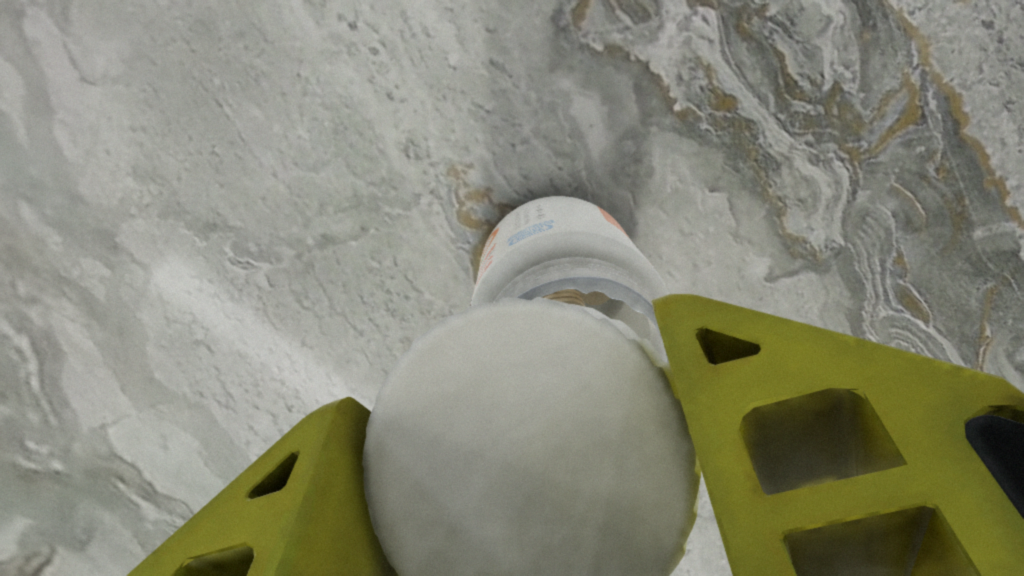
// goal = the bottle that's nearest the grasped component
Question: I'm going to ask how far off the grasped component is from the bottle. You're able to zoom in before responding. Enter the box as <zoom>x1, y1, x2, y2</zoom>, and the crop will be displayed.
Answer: <zoom>290, 56, 810, 576</zoom>
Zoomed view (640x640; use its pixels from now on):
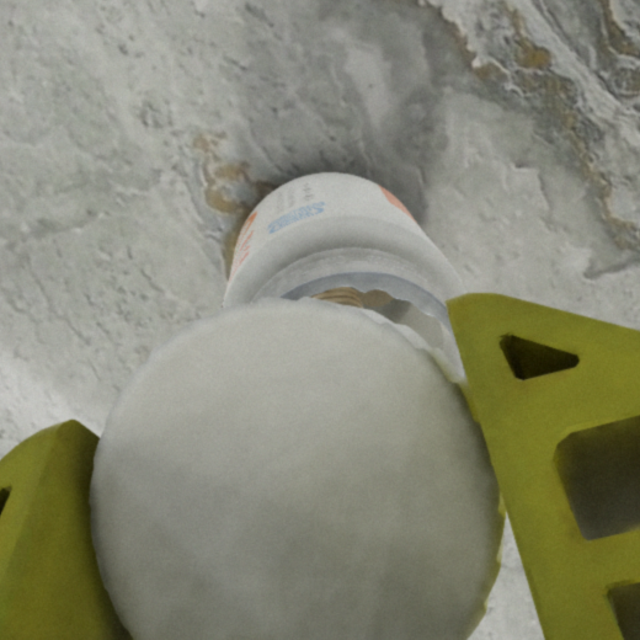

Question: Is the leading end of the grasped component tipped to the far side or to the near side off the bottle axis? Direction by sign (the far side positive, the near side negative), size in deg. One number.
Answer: 21

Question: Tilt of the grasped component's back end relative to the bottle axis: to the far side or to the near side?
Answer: Near side

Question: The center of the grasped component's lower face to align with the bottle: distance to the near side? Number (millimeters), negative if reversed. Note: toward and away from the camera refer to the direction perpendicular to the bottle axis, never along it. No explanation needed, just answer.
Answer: -1.7

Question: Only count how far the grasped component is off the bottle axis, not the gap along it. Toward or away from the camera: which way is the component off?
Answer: Toward the camera

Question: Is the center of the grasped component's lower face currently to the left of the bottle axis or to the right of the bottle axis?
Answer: Left

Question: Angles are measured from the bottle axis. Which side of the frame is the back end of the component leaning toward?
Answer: Left

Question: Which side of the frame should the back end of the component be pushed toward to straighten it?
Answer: Right
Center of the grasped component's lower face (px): (315, 488)
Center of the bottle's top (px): (356, 390)
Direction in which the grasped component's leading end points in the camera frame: [0.26, 0.08, 0.96]
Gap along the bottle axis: 31.0 mm
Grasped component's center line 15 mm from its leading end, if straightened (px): (321, 563)
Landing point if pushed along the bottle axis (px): (307, 386)
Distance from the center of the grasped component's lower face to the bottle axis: 7.2 mm
